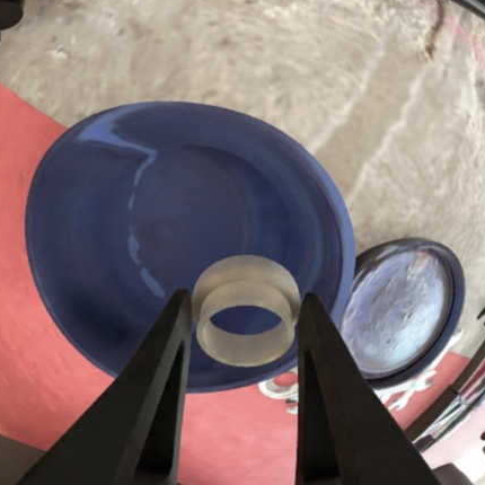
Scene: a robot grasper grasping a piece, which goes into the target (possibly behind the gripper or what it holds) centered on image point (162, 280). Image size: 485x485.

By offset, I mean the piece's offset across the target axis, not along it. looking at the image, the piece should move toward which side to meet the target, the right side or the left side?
the left side
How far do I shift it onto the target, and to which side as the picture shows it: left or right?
32 mm to the left
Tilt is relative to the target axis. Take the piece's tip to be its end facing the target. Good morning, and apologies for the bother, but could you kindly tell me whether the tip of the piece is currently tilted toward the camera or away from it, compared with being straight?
Toward
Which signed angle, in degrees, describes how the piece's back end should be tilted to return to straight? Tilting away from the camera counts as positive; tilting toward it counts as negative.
-7°
